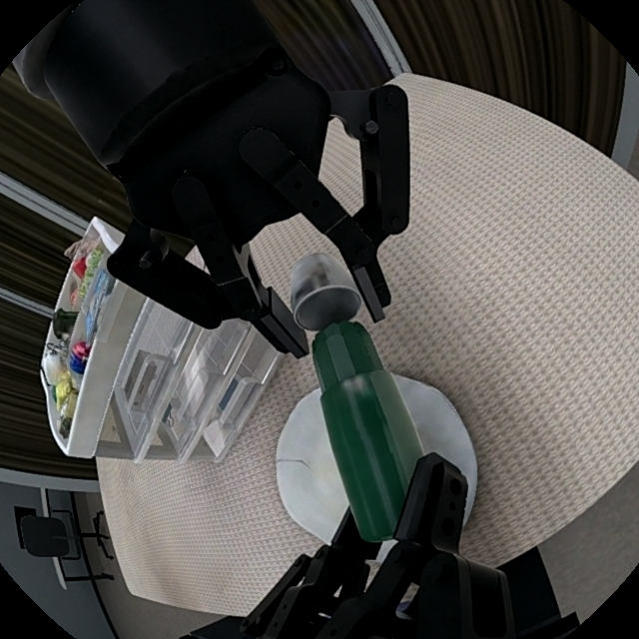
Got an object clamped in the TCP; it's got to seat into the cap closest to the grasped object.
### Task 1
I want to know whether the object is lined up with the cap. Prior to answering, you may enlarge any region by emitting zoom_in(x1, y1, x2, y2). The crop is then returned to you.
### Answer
zoom_in(150, 250, 480, 580)
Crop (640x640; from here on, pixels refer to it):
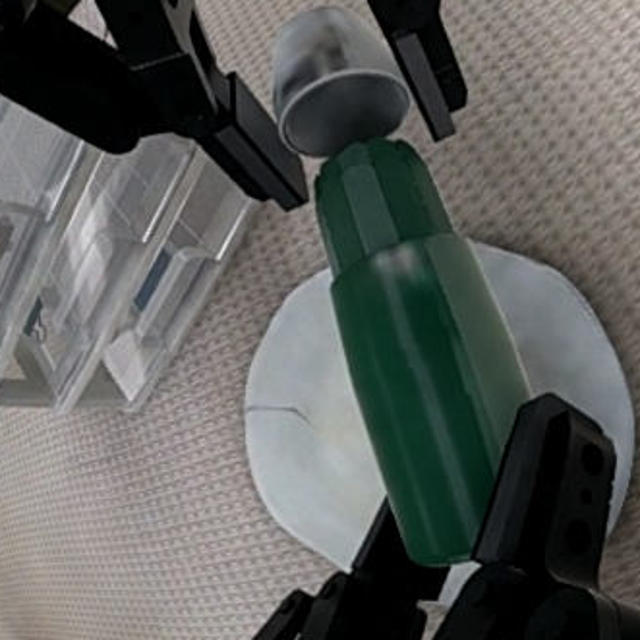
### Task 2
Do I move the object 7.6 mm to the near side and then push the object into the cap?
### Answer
Yes. It's already straight, so go ahead.
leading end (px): (365, 169)
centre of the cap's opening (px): (347, 119)
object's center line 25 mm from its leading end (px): (393, 249)
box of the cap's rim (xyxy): [287, 75, 405, 156]
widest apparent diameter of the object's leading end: 109 px
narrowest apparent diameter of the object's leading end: 55 px
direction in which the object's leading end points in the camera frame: [-0.25, -0.77, 0.58]
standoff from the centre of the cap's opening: 12.9 mm
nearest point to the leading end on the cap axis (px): (359, 155)
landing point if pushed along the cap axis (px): (353, 133)
